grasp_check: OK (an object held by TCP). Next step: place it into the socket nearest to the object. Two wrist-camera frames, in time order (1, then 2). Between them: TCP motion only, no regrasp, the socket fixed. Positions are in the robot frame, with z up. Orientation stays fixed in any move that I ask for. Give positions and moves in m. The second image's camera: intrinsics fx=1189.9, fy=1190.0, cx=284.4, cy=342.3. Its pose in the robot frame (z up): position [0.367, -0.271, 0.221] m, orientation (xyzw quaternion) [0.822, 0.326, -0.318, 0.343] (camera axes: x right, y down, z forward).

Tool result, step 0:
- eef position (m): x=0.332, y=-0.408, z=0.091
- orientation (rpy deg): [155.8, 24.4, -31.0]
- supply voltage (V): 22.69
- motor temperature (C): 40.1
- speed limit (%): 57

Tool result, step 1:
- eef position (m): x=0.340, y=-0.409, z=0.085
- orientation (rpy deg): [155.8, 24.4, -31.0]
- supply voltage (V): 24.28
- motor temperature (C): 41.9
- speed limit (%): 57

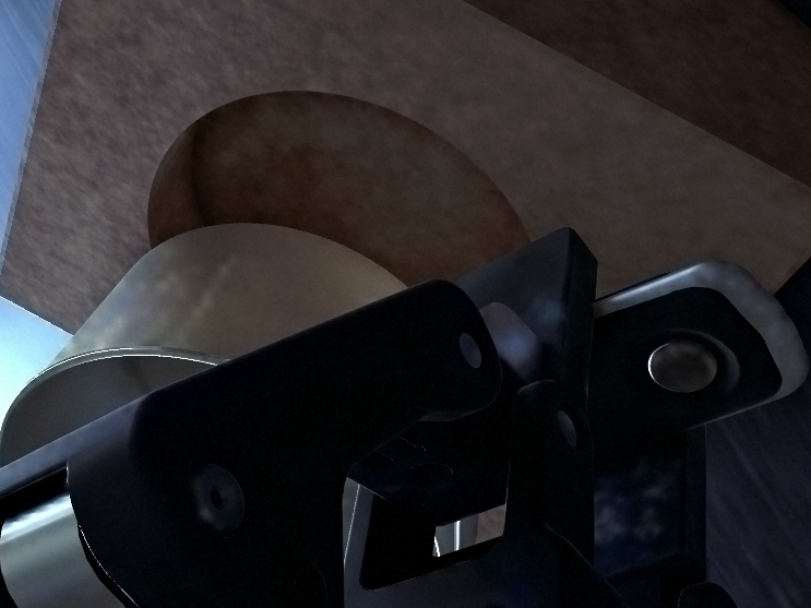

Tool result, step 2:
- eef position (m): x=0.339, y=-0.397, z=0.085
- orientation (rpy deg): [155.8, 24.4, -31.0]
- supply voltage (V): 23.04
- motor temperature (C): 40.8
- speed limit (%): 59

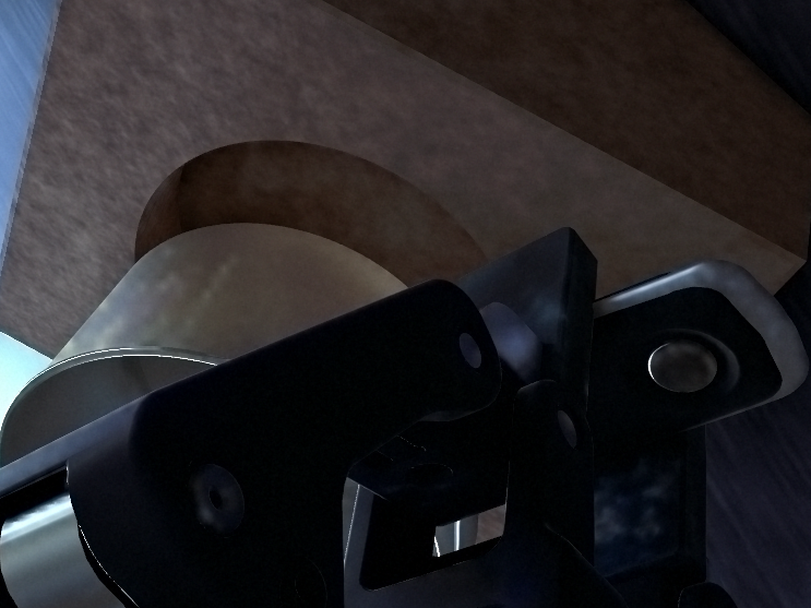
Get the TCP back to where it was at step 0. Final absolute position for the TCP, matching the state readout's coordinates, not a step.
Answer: x=0.332, y=-0.408, z=0.091
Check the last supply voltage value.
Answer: 23.04 V
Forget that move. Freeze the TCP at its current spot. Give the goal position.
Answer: x=0.339, y=-0.397, z=0.085
